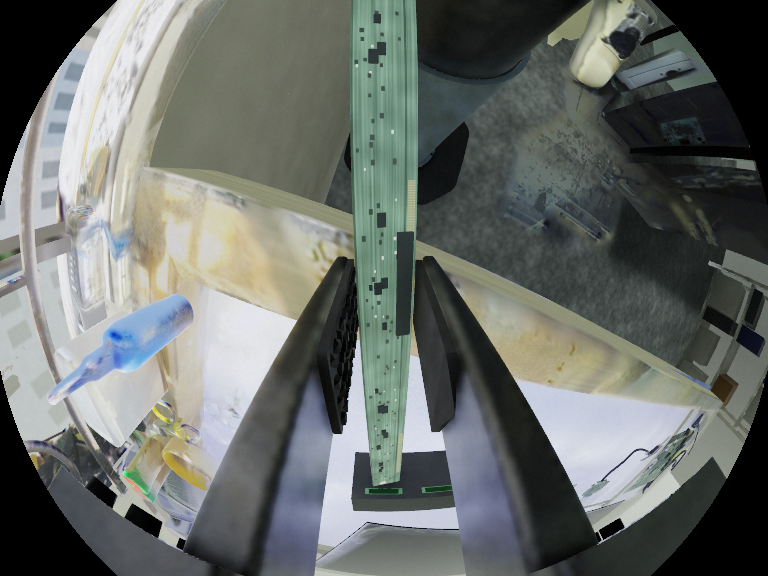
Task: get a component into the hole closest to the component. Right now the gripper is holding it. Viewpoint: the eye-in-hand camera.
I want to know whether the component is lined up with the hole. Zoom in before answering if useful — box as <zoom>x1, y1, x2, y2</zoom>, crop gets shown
<zoom>330, 430, 430, 530</zoom>
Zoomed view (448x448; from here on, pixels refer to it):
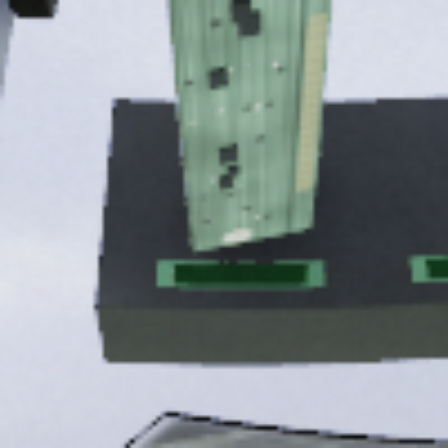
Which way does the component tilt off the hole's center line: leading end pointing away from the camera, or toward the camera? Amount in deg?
away, 7°
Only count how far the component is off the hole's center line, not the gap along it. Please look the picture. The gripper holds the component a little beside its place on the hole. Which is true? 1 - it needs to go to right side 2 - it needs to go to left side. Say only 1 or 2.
2
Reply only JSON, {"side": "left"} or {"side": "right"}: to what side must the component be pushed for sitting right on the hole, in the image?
{"side": "left"}
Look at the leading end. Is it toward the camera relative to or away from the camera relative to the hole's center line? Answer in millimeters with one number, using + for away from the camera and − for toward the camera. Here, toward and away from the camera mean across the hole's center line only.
0.4
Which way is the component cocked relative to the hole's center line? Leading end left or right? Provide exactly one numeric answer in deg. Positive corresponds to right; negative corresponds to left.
1
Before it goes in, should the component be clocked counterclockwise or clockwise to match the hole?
clockwise
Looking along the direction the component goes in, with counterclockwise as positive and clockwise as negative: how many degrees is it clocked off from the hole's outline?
13°
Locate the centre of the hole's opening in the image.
(240, 275)
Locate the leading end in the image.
(251, 238)
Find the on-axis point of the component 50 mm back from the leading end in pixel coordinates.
(251, 101)
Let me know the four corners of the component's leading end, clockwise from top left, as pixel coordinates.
(191, 246), (309, 222), (311, 228), (193, 252)
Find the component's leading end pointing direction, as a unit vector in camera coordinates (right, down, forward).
[0.01, 0.89, 0.45]
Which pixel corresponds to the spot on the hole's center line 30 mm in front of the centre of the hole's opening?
(242, 189)
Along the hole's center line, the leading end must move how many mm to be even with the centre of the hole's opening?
13.2 mm
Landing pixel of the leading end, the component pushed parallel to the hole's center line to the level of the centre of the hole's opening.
(250, 273)
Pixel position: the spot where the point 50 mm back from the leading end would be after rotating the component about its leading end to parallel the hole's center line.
(258, 62)
